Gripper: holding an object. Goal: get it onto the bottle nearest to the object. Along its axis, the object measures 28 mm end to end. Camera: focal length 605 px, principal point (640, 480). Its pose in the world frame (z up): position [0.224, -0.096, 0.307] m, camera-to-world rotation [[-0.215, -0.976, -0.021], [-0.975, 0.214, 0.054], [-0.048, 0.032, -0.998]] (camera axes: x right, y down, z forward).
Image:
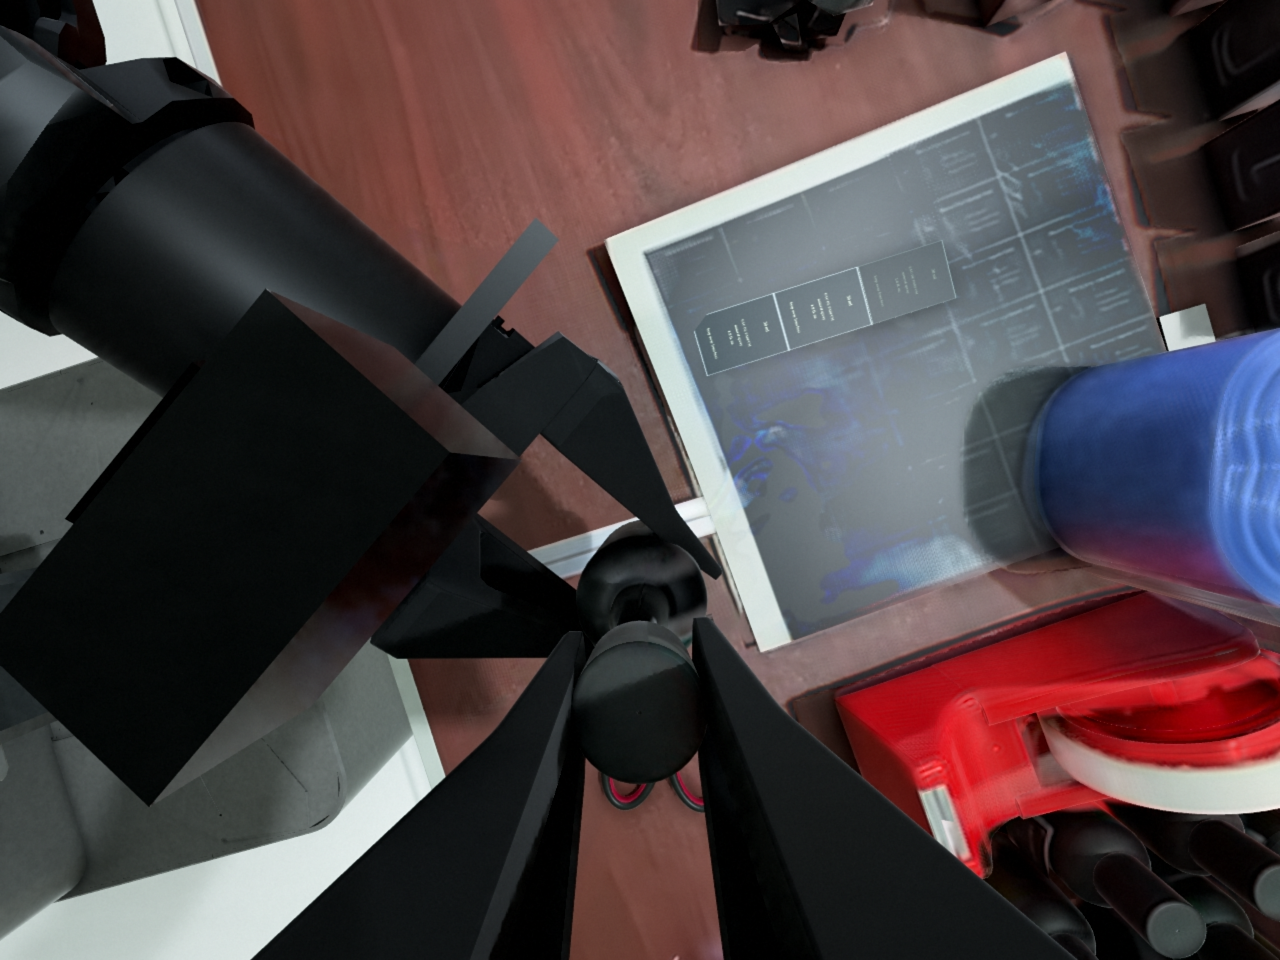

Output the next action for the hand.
Tilt the object's rear end 8.7° away from the viewer, pivoting on its leading end. Shift the object 2.1 mm to the left and 4.4 mm toward the viewer. Then push it straight on.
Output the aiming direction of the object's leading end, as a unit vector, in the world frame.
[-0.13, 0.07, -0.99]
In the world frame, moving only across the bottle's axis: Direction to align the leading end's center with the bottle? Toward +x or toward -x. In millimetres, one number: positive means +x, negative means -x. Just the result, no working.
4.9
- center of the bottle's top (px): (636, 635)
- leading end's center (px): (640, 674)
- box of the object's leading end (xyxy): [587, 620, 693, 729]
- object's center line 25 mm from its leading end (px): (639, 707)
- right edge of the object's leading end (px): (692, 683)
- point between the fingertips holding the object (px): (638, 650)
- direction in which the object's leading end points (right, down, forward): [0.01, 0.12, 0.99]
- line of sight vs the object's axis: 11.2°
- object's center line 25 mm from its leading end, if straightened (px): (632, 731)
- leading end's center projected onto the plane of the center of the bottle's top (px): (642, 657)
